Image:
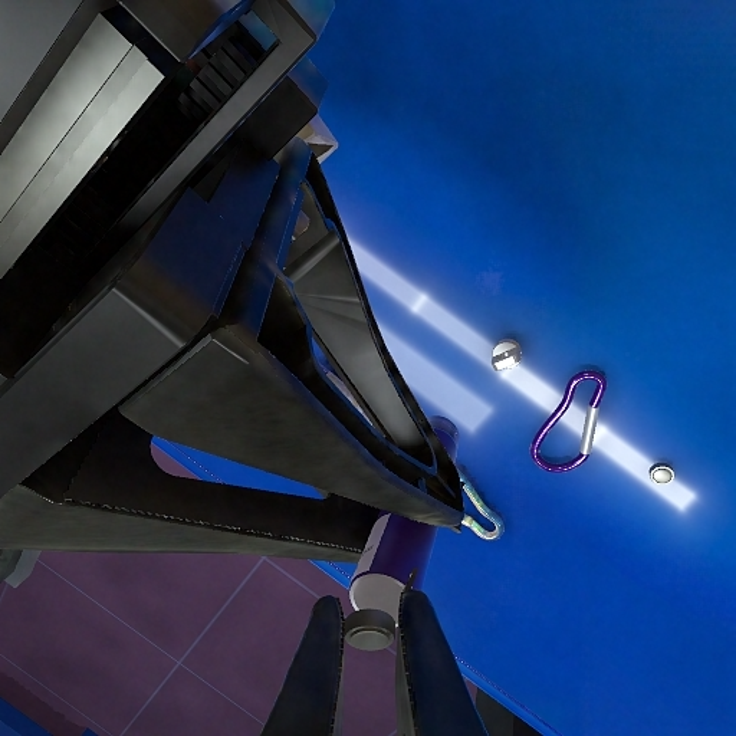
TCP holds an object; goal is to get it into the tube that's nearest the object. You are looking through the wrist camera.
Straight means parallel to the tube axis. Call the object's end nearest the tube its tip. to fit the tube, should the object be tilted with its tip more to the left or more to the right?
right
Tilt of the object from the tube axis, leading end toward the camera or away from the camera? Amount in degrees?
toward, 10°
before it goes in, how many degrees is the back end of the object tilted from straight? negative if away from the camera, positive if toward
-10°
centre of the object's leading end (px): (369, 621)
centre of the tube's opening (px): (382, 600)
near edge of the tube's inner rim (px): (389, 579)
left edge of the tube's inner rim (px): (354, 589)
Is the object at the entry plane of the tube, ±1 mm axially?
no
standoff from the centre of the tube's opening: 4.8 mm
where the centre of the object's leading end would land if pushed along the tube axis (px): (377, 600)
